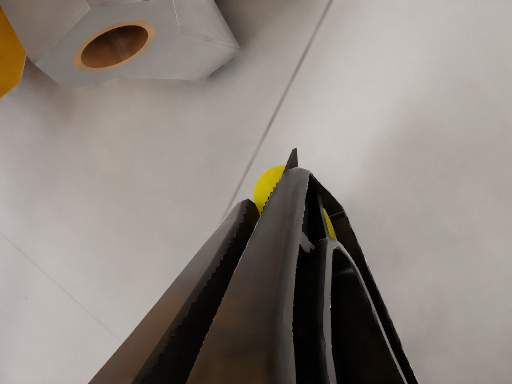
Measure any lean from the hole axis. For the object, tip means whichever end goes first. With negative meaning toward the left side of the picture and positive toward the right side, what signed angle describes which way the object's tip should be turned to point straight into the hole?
-6°
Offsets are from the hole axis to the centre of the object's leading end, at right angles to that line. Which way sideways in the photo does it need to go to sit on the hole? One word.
left
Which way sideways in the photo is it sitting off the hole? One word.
right
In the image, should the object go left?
Yes
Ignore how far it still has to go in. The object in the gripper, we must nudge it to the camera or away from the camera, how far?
Away from the camera, 1.1 mm.
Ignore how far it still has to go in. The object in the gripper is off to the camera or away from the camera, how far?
To the camera, 1.1 mm.
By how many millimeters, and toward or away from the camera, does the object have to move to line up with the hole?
1.1 mm away from the camera.
